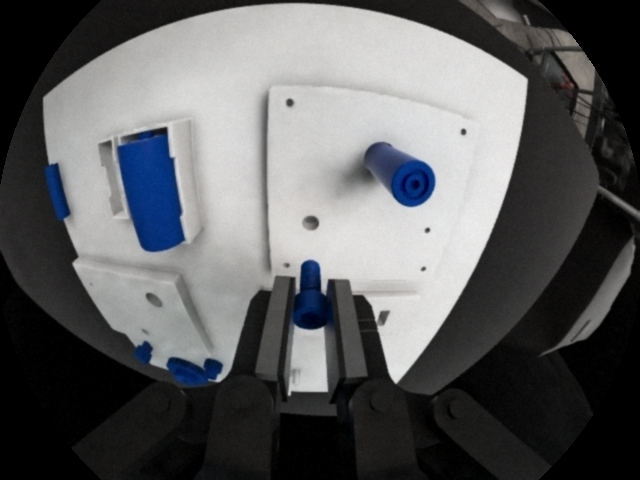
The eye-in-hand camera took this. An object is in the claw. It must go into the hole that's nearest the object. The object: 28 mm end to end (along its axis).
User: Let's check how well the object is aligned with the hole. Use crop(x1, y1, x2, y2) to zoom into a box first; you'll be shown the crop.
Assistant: crop(250, 200, 380, 330)
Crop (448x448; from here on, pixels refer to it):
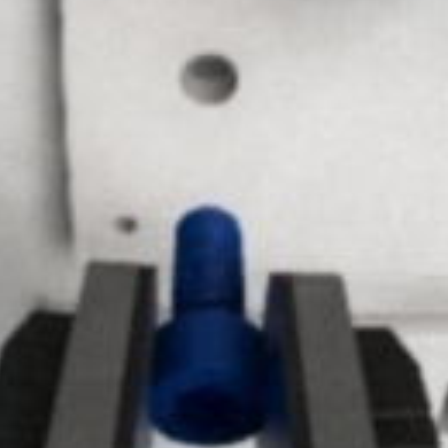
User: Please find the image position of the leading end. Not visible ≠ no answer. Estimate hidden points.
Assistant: [208, 232]
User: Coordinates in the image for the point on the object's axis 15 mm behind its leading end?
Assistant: [208, 317]
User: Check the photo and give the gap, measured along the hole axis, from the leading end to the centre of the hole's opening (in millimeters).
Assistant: 31.5 mm
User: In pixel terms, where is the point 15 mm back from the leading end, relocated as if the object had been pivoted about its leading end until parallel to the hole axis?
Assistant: [207, 318]
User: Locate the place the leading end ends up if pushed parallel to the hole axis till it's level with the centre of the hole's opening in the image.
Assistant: [210, 108]
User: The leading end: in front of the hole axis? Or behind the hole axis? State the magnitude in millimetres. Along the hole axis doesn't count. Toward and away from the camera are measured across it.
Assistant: behind, 5.0 mm
